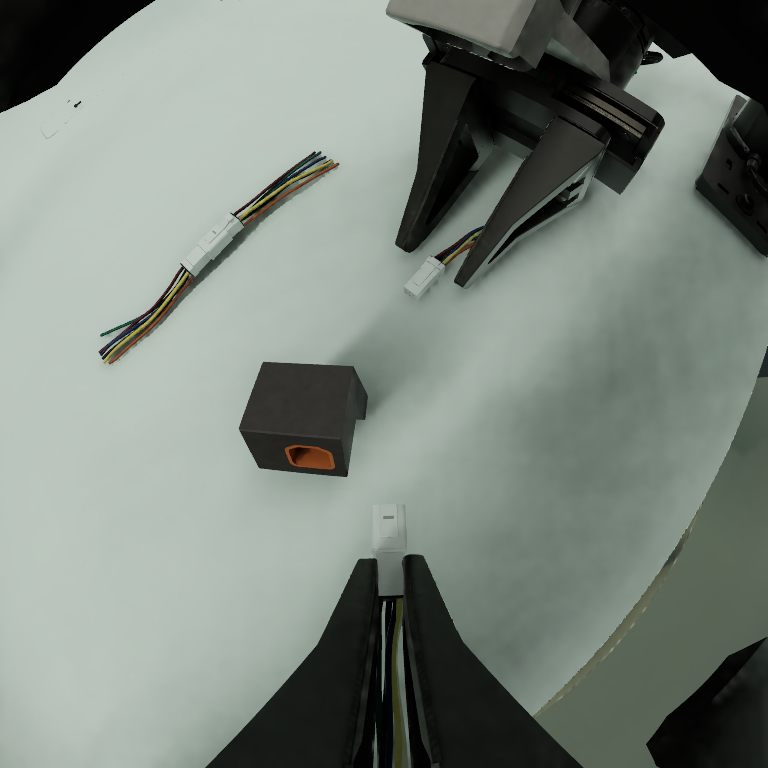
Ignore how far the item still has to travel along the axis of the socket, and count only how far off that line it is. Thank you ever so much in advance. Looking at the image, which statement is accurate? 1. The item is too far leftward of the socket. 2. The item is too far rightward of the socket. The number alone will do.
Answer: 2
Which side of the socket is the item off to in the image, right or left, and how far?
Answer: Right, 24.4 mm
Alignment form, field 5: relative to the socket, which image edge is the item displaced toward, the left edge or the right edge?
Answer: Right edge
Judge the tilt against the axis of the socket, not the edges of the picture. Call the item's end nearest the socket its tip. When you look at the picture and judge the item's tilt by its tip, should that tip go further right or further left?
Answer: The tip should go further right.
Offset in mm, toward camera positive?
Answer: -6.4 mm
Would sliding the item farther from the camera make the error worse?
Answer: Yes
